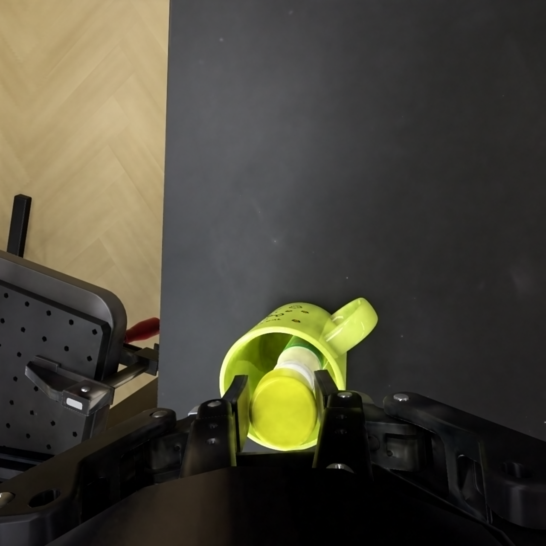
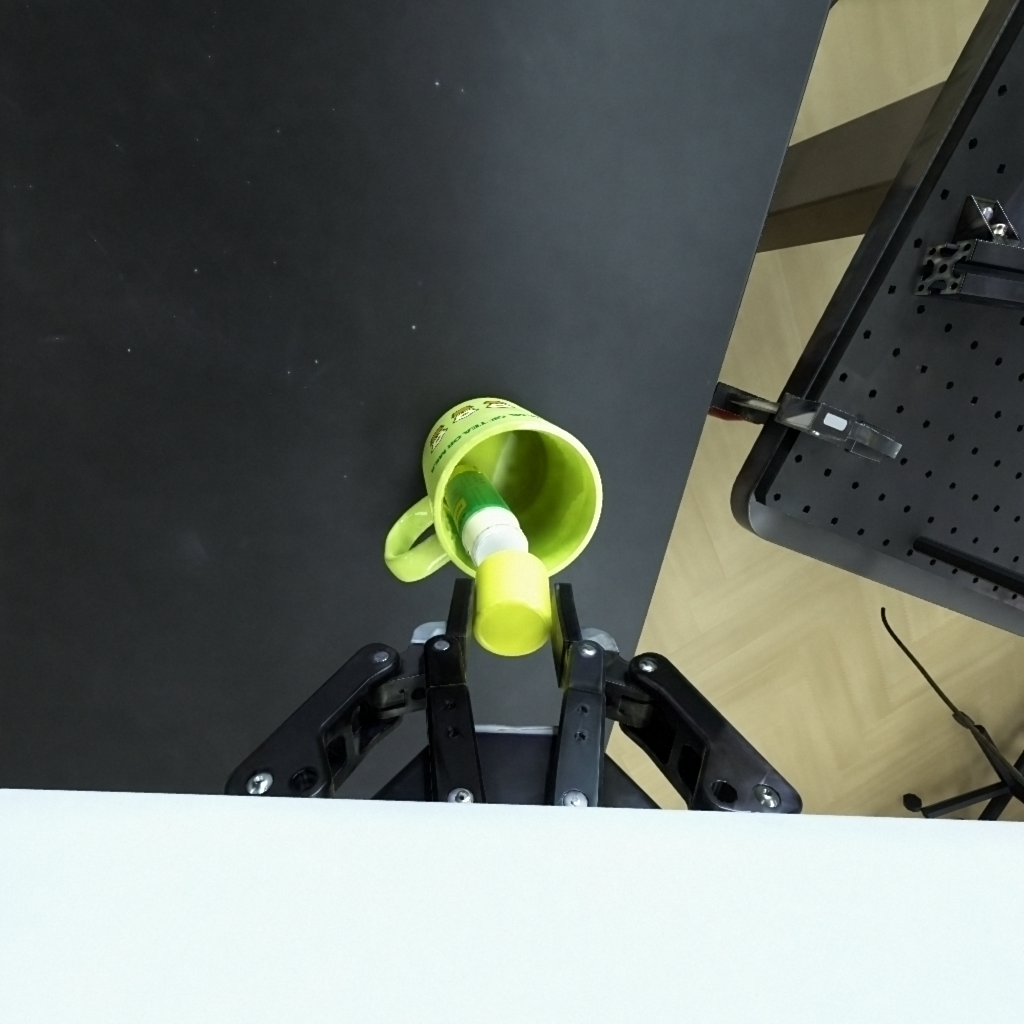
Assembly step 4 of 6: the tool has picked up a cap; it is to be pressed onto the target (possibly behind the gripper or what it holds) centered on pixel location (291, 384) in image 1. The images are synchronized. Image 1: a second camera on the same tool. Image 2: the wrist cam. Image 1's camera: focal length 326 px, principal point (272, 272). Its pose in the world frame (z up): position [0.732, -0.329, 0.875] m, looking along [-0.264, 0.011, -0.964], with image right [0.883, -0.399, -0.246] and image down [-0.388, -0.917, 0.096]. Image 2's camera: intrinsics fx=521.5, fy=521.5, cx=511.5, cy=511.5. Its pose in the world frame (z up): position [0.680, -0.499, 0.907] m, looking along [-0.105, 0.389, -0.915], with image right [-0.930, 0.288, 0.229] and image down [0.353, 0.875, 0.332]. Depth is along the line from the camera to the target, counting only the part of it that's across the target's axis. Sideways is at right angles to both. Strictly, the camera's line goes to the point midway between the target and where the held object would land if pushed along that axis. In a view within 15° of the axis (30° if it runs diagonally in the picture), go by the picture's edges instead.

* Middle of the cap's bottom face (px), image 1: (284, 398)
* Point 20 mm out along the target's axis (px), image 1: (284, 401)
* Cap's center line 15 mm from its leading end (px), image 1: (283, 404)
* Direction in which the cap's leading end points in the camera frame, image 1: [0.05, 0.16, 0.99]
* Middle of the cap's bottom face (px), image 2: (511, 578)
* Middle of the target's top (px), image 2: (502, 555)
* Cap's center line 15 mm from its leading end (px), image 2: (511, 603)
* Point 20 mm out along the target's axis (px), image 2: (512, 574)
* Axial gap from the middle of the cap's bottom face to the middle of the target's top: 20 mm
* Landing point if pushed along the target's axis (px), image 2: (501, 558)
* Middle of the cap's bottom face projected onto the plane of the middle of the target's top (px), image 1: (291, 381)

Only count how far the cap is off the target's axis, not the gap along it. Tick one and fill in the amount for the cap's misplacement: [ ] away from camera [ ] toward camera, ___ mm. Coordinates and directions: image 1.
Toward camera, 2 mm

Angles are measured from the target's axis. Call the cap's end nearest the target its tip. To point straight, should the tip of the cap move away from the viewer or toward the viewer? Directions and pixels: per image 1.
toward

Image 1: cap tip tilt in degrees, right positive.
-4

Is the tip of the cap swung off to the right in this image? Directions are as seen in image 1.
No.
